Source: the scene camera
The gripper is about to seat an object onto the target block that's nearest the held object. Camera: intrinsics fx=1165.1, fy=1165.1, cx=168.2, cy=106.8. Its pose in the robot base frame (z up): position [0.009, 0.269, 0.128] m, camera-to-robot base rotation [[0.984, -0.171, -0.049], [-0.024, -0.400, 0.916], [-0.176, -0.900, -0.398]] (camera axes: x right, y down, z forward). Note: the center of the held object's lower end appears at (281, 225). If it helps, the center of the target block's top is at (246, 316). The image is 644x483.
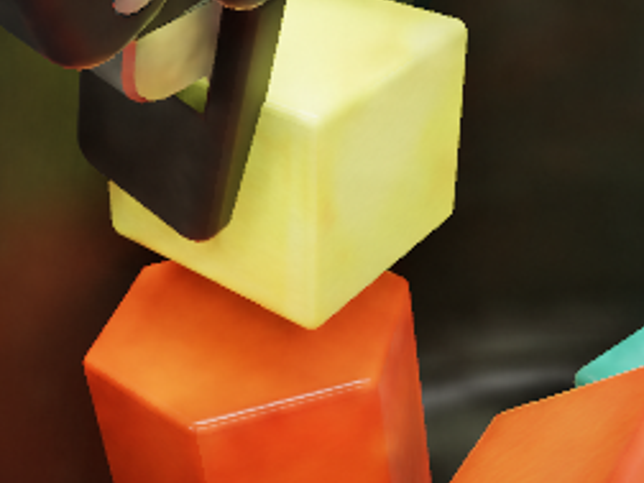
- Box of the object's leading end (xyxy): [109, 138, 455, 337]
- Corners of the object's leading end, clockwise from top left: (109, 232), (256, 138), (455, 217), (314, 337)
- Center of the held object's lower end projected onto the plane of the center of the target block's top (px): (289, 269)
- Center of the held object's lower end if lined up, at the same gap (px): (238, 270)
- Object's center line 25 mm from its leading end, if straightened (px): (253, 47)

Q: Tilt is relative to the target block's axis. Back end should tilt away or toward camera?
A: away

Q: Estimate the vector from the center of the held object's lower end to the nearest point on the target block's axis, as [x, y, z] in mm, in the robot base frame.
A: [-6.4, -9.1, 0.0]

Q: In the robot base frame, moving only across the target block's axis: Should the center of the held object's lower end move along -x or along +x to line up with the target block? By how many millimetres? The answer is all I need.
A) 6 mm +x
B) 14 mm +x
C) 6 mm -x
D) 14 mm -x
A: C

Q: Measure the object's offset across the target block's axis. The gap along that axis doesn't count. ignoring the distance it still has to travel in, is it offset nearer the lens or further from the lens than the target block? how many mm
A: further from the lens, 9 mm

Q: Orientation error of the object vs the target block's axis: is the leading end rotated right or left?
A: Left

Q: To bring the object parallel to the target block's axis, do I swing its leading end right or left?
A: Right

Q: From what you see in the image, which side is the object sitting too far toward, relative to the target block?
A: The right

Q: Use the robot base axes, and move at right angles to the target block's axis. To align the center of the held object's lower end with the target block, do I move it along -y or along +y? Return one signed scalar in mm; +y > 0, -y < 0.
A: -9

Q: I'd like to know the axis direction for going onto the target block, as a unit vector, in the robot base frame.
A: [0.00, 0.00, -1.00]
